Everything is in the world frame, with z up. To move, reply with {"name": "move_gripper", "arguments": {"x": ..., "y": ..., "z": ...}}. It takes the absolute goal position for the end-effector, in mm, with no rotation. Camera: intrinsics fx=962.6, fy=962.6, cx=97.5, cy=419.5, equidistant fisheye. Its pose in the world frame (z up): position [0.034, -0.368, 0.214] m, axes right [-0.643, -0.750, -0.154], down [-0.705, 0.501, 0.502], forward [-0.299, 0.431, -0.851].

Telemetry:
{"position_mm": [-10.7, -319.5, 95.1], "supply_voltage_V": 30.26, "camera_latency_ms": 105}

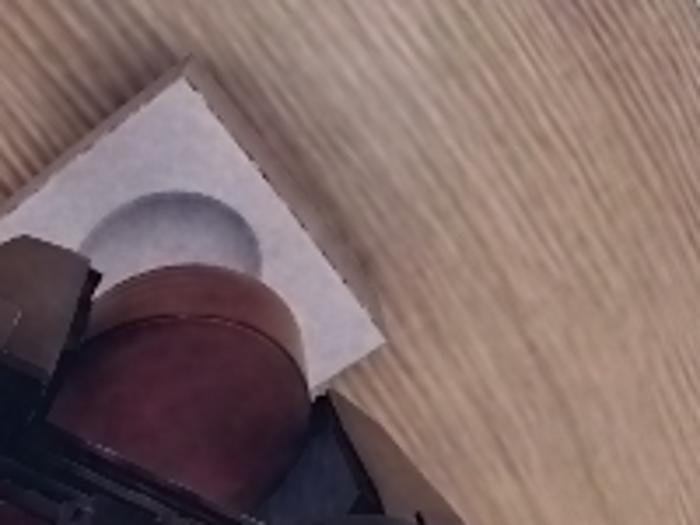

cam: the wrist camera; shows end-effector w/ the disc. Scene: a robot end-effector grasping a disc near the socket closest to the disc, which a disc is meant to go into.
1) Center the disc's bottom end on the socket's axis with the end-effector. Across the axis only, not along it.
{"name": "move_gripper", "arguments": {"x": -13.1, "y": -308.3, "z": 95.1}}

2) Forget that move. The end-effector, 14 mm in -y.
{"name": "move_gripper", "arguments": {"x": -10.7, "y": -333.5, "z": 95.1}}
